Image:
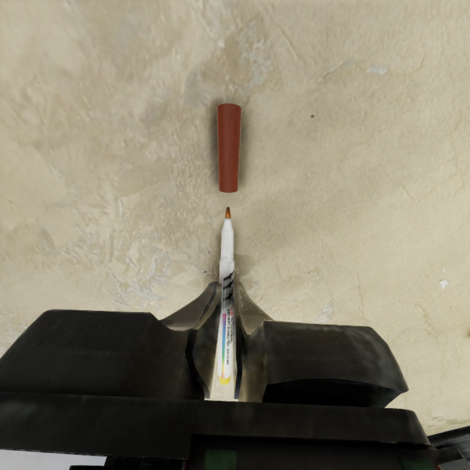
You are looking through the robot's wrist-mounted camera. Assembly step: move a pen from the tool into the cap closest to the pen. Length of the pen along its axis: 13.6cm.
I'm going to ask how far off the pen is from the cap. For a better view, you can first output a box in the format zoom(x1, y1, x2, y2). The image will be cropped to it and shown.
zoom(190, 170, 290, 270)
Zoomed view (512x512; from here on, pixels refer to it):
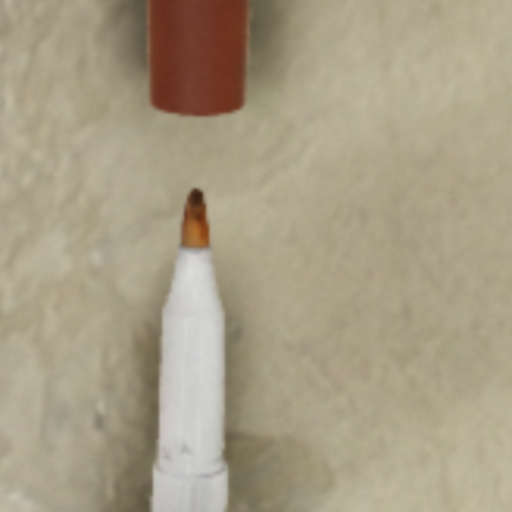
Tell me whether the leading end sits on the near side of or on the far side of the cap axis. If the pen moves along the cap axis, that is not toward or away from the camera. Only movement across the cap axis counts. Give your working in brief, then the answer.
Leading end at [196, 187], cap at [197, 102]
Gap along the axis ≈ 12.9 mm
Pushed straight in, it lands at [197, 83]
Its miss has a component of 19.4 px to the far side
Scale that way ≈ 2.27 px/mm
Offset = 19.4 / 2.27 = 8.5 mm
Answer: far side
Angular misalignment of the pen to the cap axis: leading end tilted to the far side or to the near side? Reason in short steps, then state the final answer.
Leading end at [196, 187]
30 mm back along its center line: [191, 418]
If it were straight, that would be at [193, 395]
The difference has a component of 28.1 px to the near side
At about 3.9 px/mm, that's 28.1 / 3.9 = 7.2 mm
Its back end leans asin(7.2 / 30) = 14° that way, so its leading end points to the far side
Answer: far side
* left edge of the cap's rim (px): [155, 102]
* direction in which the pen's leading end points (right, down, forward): [0.03, -0.97, -0.23]
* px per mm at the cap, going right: 8.9
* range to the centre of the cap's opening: 12.2 cm
